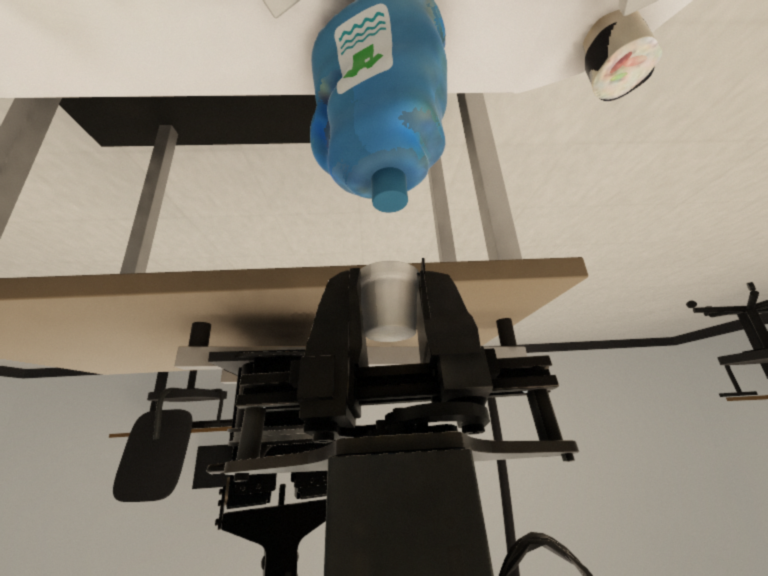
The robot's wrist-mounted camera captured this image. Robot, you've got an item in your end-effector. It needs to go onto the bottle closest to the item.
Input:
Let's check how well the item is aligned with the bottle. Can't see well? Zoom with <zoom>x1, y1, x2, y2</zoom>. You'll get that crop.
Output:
<zoom>290, 170, 520, 400</zoom>
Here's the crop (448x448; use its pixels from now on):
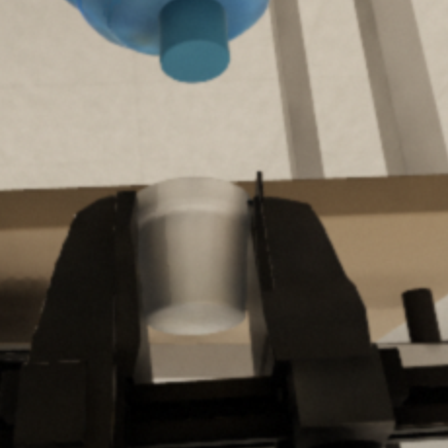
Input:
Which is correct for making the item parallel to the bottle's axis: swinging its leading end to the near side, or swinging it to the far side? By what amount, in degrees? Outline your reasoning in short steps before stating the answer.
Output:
Leading end at (190, 206)
20 mm back along its center line: (194, 300)
If it were straight, that would be at (196, 303)
The difference has a component of 2.2 px to the near side
At about 1.37 px/mm, that's 2.2 / 1.37 = 1.6 mm
Its rear end leans asin(1.6 / 20) = 5° that way, so its leading end points to the far side
Answer: 5 deg to the near side
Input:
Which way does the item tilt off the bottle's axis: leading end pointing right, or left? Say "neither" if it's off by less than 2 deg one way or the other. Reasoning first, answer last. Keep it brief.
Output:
Leading end at (190, 206)
20 mm back along its center line: (194, 300)
If it were straight, that would be at (196, 303)
The difference has a component of 1.7 px left
At about 5.29 px/mm, that's 1.7 / 5.29 = 0.3 mm
Its rear end leans asin(0.3 / 20) = 1° that way, so its leading end points right
Answer: neither
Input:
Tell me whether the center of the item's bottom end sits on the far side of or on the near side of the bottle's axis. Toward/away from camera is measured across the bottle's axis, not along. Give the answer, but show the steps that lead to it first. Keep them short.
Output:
Leading end at (190, 206), bottle at (195, 64)
Gap along the axis ≈ 33.3 mm
Pushed straight on, it lands at (181, 69)
Its miss has a component of 4.2 px to the far side
Scale that way ≈ 2.76 px/mm
Offset = 4.2 / 2.76 = 1.5 mm
Answer: far side
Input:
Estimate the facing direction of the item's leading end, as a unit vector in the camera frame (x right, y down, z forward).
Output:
[-0.04, -0.90, 0.44]
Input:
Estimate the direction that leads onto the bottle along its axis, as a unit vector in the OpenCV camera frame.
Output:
[-0.06, -0.93, 0.37]
